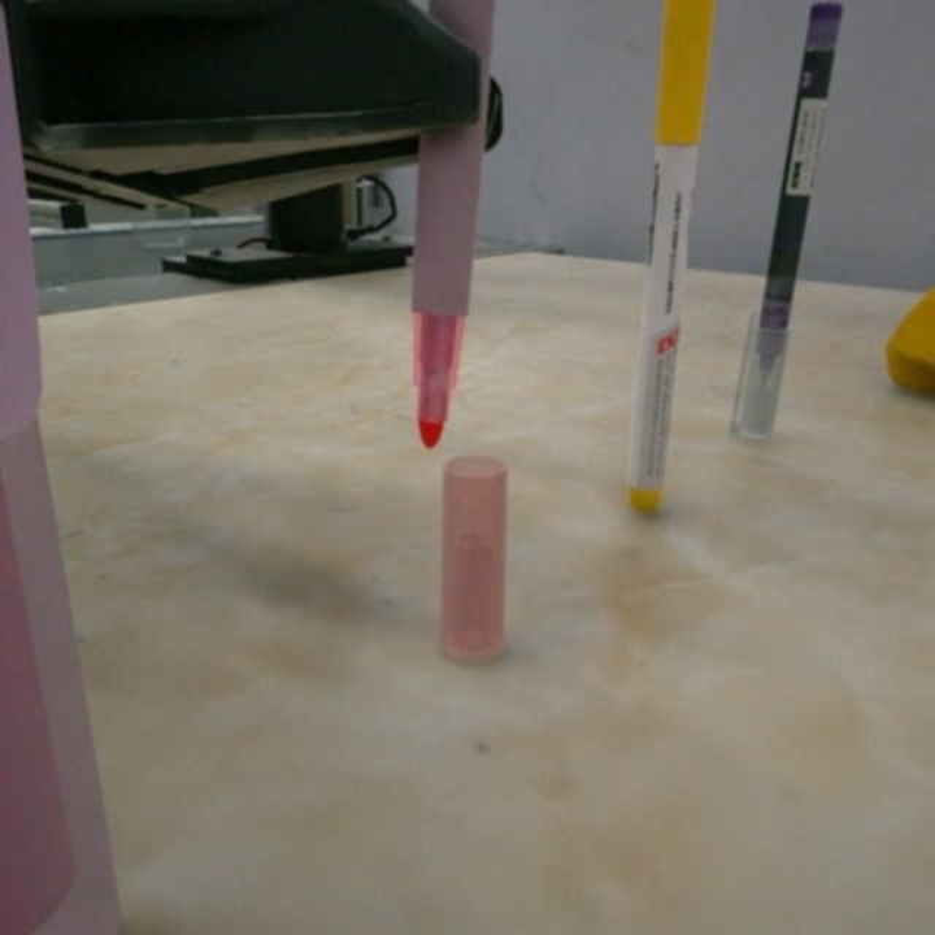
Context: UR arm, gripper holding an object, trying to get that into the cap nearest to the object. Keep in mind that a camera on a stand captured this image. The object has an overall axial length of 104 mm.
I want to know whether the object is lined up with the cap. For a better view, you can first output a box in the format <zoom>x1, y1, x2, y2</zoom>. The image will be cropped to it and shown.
<zoom>260, 290, 530, 560</zoom>
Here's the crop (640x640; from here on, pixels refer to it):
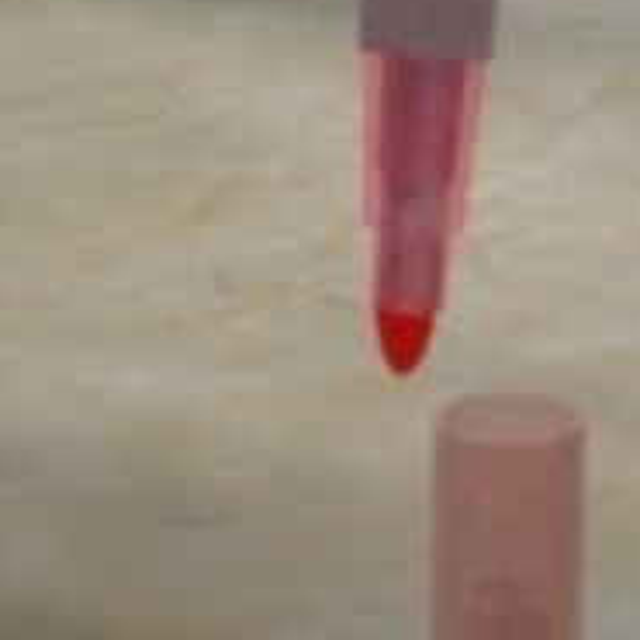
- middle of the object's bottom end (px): [401, 376]
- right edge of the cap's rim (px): [576, 416]
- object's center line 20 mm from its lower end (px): [418, 134]
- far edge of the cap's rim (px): [508, 393]
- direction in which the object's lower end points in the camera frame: [-0.08, 0.99, 0.15]
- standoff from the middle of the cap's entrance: 1.9 mm
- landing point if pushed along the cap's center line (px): [401, 398]
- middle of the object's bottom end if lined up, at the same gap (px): [510, 394]
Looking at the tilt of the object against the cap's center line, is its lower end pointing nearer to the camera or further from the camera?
nearer
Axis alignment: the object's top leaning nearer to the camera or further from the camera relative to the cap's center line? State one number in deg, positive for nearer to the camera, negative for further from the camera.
-12
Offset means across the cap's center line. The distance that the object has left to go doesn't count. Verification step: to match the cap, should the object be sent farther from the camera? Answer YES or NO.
NO
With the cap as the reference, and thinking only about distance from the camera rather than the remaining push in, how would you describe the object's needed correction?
Closer to the camera
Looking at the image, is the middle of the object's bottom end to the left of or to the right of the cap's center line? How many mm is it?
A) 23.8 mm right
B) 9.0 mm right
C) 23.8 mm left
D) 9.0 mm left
D
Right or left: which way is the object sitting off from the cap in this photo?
left
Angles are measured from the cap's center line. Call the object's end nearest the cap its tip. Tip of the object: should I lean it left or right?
Right.
